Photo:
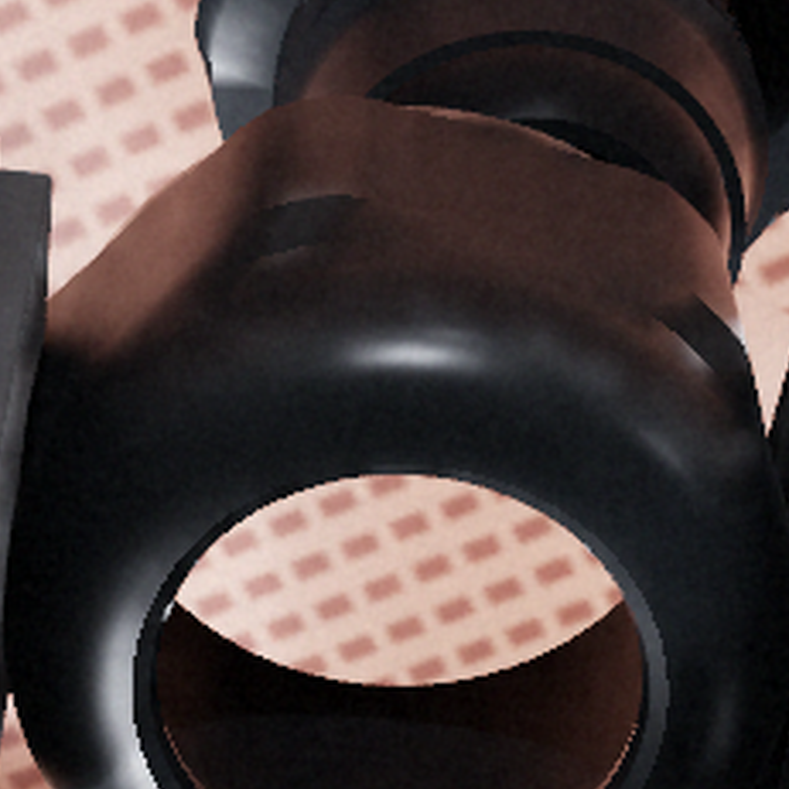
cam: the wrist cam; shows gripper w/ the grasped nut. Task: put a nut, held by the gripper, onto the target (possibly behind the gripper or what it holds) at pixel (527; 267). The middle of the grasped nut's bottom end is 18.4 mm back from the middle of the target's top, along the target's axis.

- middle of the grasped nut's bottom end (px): x=397, y=423
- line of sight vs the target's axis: 28 degrees
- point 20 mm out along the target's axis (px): x=543, y=439
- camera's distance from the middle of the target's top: 17.7 cm
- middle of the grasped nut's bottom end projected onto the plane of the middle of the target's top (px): x=396, y=267
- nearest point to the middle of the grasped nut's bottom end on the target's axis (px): x=542, y=424
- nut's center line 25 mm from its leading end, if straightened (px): x=398, y=696
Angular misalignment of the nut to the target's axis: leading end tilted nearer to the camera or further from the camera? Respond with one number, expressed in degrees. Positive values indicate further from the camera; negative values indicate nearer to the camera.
+2
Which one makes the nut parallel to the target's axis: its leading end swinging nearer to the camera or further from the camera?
nearer
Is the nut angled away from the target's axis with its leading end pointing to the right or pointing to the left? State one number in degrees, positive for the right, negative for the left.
0
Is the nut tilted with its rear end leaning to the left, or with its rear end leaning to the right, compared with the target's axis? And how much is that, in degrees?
0 degrees
